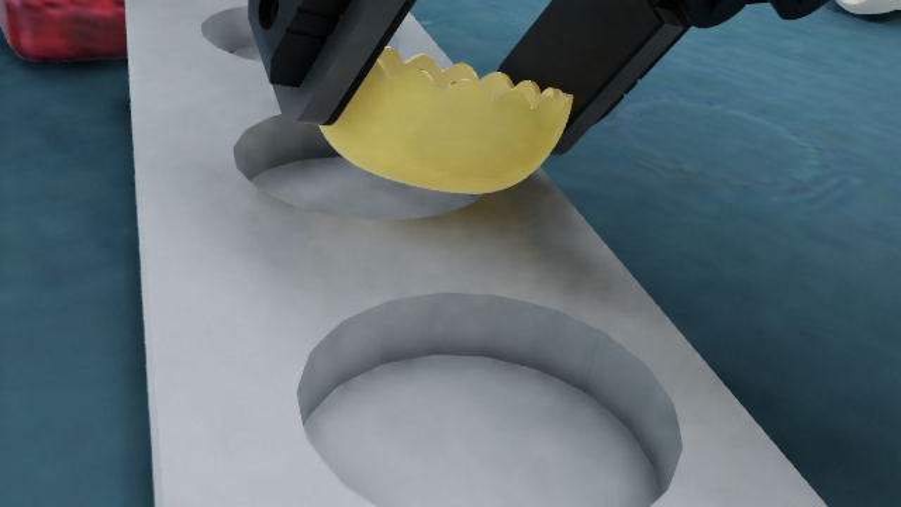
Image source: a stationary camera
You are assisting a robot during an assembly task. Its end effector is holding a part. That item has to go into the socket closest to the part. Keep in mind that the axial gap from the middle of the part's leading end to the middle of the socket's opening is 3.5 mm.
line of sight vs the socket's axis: 65°
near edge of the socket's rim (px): [356, 218]
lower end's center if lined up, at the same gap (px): [367, 140]

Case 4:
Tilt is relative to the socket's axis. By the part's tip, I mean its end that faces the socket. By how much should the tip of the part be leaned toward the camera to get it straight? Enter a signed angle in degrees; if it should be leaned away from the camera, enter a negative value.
-15°
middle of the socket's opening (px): [366, 157]

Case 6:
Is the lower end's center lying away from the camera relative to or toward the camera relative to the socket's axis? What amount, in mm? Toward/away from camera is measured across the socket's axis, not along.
toward, 13 mm

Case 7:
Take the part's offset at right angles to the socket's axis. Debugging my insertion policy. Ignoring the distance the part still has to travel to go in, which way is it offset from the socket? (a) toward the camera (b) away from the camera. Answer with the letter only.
a
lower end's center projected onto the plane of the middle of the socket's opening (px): [418, 192]
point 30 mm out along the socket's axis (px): [378, 4]
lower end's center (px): [420, 175]

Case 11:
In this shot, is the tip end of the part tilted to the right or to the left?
It's tilted to the left.
